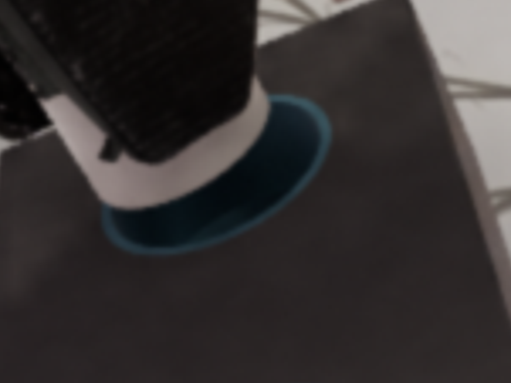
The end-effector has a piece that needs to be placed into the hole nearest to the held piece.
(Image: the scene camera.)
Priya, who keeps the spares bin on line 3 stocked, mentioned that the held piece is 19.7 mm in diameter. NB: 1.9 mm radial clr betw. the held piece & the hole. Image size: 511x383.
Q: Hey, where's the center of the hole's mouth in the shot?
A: (214, 171)
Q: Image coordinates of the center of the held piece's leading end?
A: (182, 145)
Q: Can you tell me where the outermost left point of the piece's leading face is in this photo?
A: (98, 194)
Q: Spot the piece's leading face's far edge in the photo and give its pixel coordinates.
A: (163, 108)
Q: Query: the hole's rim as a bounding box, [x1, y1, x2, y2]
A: [110, 101, 320, 247]
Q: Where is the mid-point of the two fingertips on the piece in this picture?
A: (118, 105)
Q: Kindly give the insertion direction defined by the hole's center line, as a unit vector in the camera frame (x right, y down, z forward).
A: [0.42, 0.77, 0.48]
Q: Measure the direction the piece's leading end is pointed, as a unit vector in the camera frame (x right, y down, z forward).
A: [0.47, 0.77, 0.44]
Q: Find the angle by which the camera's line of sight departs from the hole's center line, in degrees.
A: 59.9°
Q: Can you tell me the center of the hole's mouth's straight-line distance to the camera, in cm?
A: 18.6 cm
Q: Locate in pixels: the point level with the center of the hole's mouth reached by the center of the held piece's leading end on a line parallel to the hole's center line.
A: (201, 182)
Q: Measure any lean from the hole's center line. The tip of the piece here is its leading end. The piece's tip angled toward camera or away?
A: toward
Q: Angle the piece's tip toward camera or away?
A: away
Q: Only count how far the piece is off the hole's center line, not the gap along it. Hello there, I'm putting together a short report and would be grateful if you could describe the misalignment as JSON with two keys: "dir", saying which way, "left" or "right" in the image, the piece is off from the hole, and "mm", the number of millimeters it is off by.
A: {"dir": "left", "mm": 1.7}
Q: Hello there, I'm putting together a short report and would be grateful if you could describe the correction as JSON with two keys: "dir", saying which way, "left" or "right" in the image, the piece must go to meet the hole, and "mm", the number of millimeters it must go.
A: {"dir": "right", "mm": 1.7}
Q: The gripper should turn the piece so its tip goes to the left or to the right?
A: So the tip goes to the left.
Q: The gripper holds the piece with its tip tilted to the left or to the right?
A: The tip is tilted to the right.
